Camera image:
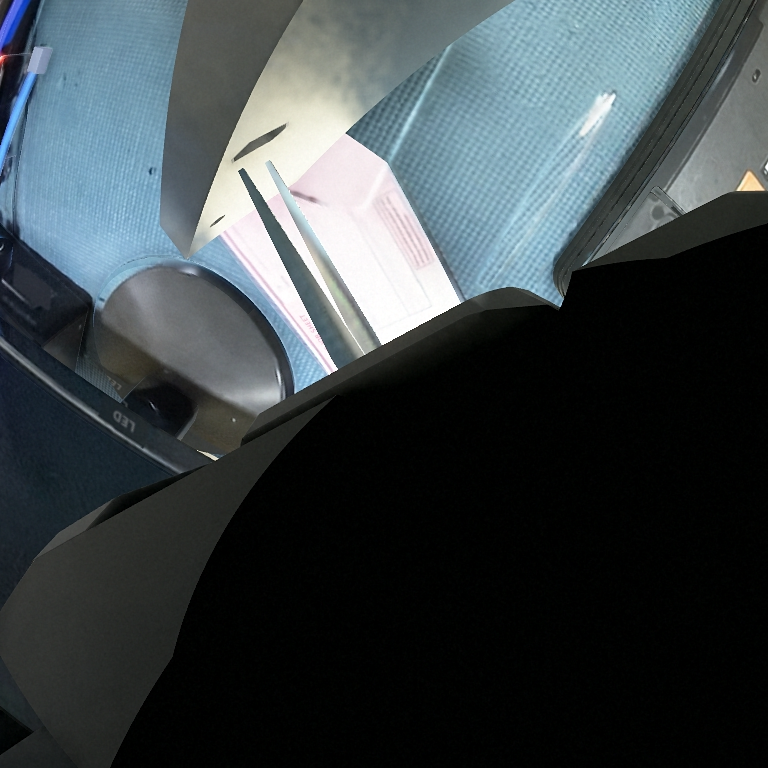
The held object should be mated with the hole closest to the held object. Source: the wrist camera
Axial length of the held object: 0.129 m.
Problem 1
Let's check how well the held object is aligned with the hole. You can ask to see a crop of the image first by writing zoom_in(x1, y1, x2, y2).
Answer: zoom_in(170, 90, 390, 310)
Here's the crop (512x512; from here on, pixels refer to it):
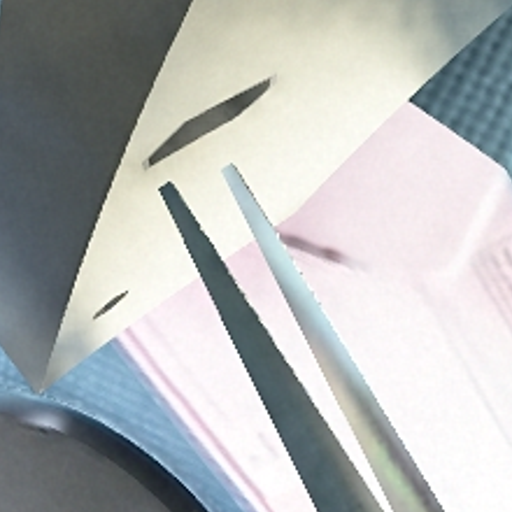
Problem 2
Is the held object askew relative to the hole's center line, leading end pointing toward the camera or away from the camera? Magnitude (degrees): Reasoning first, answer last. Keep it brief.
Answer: If it were straight, the held object would be seen about 78° from end-on
It's seen about 63° from end-on
Its back end leans 78 - 63 = 15° toward the camera, so its leading end points away from the camera
=> away, 15 degrees
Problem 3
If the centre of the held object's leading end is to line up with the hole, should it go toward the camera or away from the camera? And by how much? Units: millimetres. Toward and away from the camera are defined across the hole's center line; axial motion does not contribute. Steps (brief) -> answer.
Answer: Leading end at [196, 174], hole at [210, 120]
Gap along the axis ≈ 4.2 mm
Pushed straight in, it lands at [174, 146]
Its miss has a component of 0.3 px toward the camera
Scale that way ≈ 2.17 px/mm
Offset = 0.3 / 2.17 = 0.1 mm
=> away, 0.1 mm
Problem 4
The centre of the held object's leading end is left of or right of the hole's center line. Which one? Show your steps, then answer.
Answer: Leading end at [196, 174], hole at [210, 120]
Gap along the axis ≈ 4.2 mm
Pushed straight in, it lands at [174, 146]
Its miss has a component of 44.1 px left
Scale that way ≈ 9.5 px/mm
Offset = 44.1 / 9.5 = 4.6 mm
=> left
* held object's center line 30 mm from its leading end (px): [328, 405]
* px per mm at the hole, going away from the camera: 2.2
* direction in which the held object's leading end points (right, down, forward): [-0.49, -0.85, -0.17]
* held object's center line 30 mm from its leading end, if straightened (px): [357, 391]
